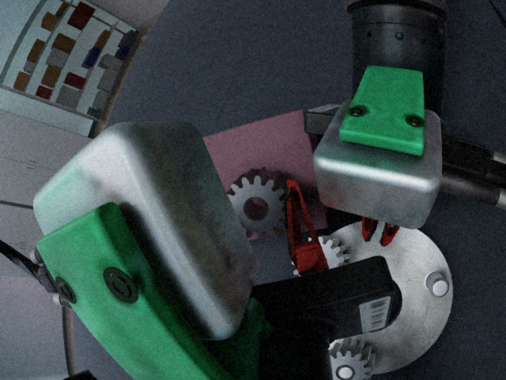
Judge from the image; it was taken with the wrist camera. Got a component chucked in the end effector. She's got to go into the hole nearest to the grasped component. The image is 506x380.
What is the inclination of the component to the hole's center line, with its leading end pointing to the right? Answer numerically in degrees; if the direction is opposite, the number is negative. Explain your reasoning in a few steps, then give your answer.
Leading end at (262, 196)
20 mm back along its center line: (257, 206)
If it were straight, that would be at (254, 198)
The difference has a component of 2.7 px to the right
At about 1.54 px/mm, that's 2.7 / 1.54 = 1.8 mm
Its rear end leans asin(1.8 / 20) = 5° that way, so its leading end points to the left
Answer: -5
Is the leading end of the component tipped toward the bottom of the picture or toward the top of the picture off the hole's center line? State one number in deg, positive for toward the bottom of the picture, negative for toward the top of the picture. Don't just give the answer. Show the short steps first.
Leading end at (262, 196)
20 mm back along its center line: (257, 206)
If it were straight, that would be at (254, 198)
The difference has a component of 7.3 px toward the bottom of the picture
At about 1.59 px/mm, that's 7.3 / 1.59 = 4.6 mm
Its rear end leans asin(4.6 / 20) = 13° that way, so its leading end points toward the top of the picture
Answer: -13
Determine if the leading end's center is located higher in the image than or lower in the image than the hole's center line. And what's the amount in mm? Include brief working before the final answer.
Leading end at (262, 196), hole at (259, 197)
Gap along the axis ≈ 7.8 mm
Pushed straight in, it lands at (264, 195)
Its miss has a component of 2.7 px toward the top of the picture
Scale that way ≈ 1.34 px/mm
Offset = 2.7 / 1.34 = 2.0 mm
Answer: 2.0 mm higher
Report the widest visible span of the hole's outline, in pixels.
59
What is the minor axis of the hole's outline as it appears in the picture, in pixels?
56
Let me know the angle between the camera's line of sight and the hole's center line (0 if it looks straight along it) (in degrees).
16
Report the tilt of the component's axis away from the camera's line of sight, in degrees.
20
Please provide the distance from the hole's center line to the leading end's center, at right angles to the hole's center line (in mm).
4.4
